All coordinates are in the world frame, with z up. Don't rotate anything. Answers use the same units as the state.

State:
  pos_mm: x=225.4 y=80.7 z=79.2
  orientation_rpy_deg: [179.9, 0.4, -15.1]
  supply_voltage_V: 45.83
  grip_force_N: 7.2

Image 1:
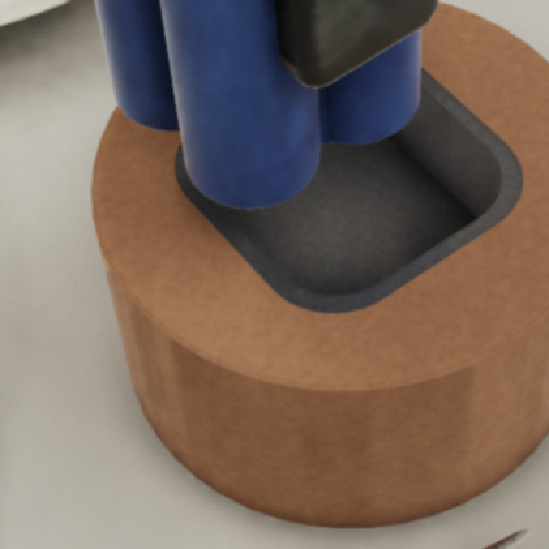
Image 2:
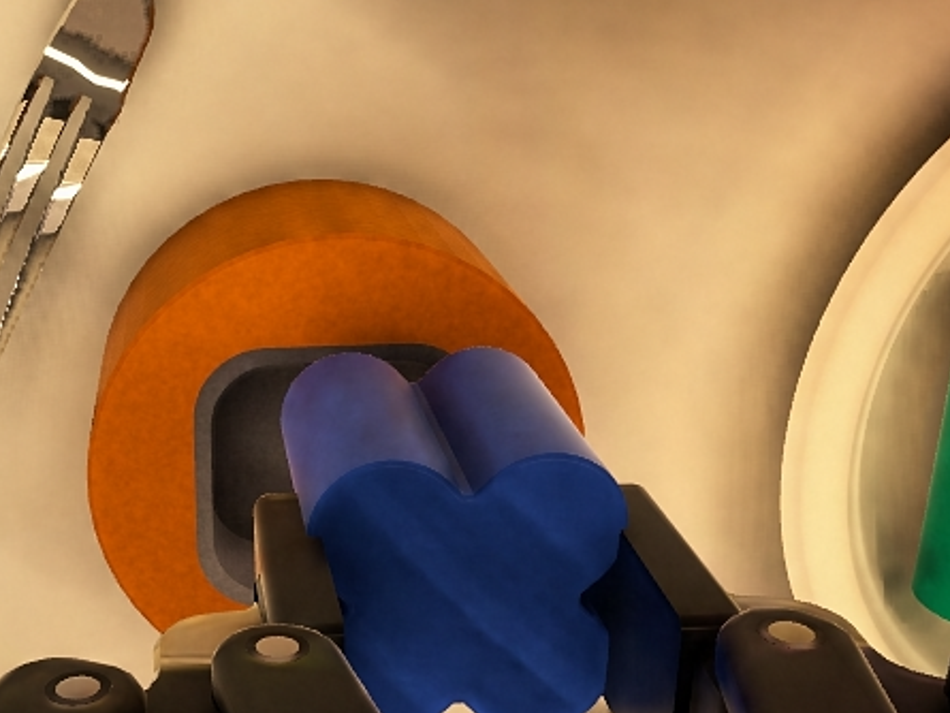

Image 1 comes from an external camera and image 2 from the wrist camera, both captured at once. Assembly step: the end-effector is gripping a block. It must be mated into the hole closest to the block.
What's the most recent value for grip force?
7.2 N
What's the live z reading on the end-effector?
79.2 mm
